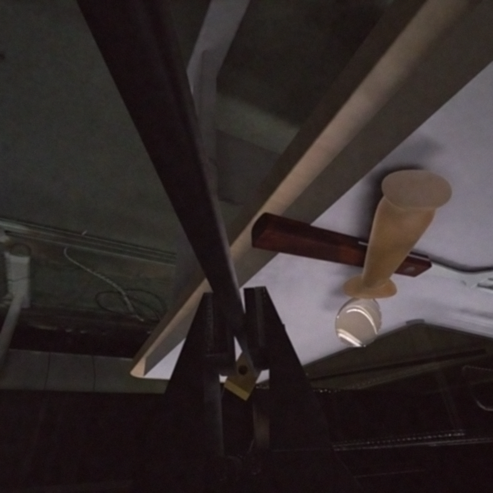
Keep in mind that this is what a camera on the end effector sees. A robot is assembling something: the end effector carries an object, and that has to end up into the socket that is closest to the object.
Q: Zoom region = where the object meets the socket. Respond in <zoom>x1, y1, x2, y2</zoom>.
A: <zoom>210, 320, 310, 420</zoom>
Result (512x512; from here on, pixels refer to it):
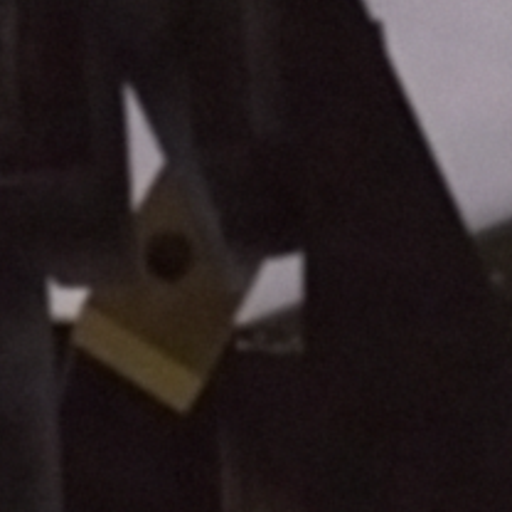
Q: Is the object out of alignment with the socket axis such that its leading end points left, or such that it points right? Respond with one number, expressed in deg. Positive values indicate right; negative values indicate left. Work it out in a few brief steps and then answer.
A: Leading end at (235,277)
50 mm back along its center line: (213,213)
If it were straight, that would be at (298,165)
The difference has a component of 84.4 px left
At about 9.46 px/mm, that's 84.4 / 9.46 = 8.9 mm
Its rear end leans asin(8.9 / 50) = 10° that way, so its leading end points right
Answer: 10
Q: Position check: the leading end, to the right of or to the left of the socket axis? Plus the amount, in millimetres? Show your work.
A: Leading end at (235,277), socket at (169,254)
Gap along the axis ≈ 1.6 mm
Pushed straight in, it lands at (234,280)
Its miss has a component of 64.9 px right
Scale that way ≈ 7.53 px/mm
Offset = 64.9 / 7.53 = 8.6 mm
Answer: 8.6 mm right
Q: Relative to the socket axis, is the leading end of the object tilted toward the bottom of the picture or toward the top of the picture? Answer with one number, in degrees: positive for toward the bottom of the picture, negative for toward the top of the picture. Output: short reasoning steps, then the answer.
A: Leading end at (235,277)
50 mm back along its center line: (213,213)
If it were straight, that would be at (298,165)
The difference has a component of 47.9 px toward the bottom of the picture
At about 9.79 px/mm, that's 47.9 / 9.79 = 4.9 mm
Its rear end leans asin(4.9 / 50) = 6° that way, so its leading end points toward the top of the picture
Answer: -6
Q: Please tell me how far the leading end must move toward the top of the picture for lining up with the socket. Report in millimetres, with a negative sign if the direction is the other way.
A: 3.0
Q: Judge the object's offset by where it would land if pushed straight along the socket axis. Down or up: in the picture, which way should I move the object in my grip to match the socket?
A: up
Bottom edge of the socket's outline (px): (169,281)
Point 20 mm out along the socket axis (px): (185,214)
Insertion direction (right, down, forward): [-0.11, 0.56, 0.82]
